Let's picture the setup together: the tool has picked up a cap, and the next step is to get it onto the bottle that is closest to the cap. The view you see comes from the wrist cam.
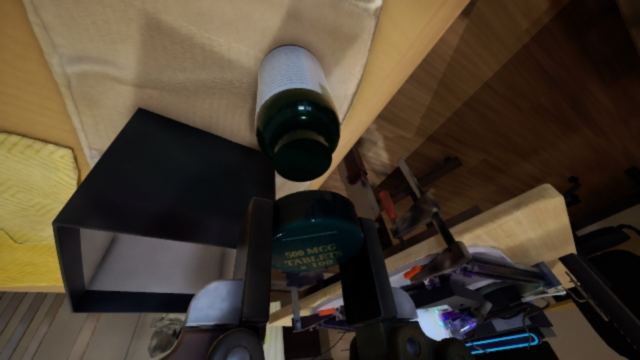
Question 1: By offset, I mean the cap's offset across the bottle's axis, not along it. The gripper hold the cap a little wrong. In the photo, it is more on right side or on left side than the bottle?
Left side
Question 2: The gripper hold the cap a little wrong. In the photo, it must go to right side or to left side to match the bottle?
Right side
